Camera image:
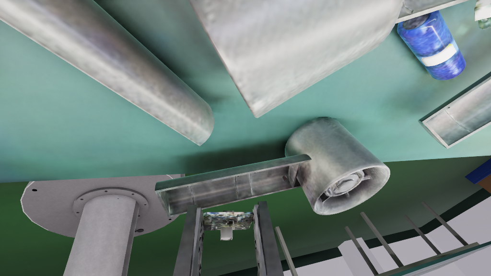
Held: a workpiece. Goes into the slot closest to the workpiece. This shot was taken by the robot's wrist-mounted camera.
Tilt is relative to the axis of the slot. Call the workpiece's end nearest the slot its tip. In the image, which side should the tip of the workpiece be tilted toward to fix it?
Left
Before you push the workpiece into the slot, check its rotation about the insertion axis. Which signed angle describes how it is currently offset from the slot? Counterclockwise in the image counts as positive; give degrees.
-6.9°
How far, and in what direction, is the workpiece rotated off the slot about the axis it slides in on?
6.9 degrees clockwise
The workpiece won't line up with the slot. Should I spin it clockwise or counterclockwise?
Spin it 6.9° counterclockwise.
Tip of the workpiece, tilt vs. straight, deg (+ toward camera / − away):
2.5°
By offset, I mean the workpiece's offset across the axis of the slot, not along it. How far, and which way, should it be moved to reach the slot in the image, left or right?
7.1 mm right
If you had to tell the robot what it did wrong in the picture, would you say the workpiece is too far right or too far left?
I'd say it's too far left.
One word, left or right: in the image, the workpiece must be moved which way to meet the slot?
right
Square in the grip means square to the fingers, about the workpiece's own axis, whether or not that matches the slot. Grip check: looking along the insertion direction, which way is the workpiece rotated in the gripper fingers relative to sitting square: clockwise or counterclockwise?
Clockwise
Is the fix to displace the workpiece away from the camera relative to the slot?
Yes
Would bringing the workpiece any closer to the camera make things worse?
Yes
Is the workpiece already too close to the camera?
Yes
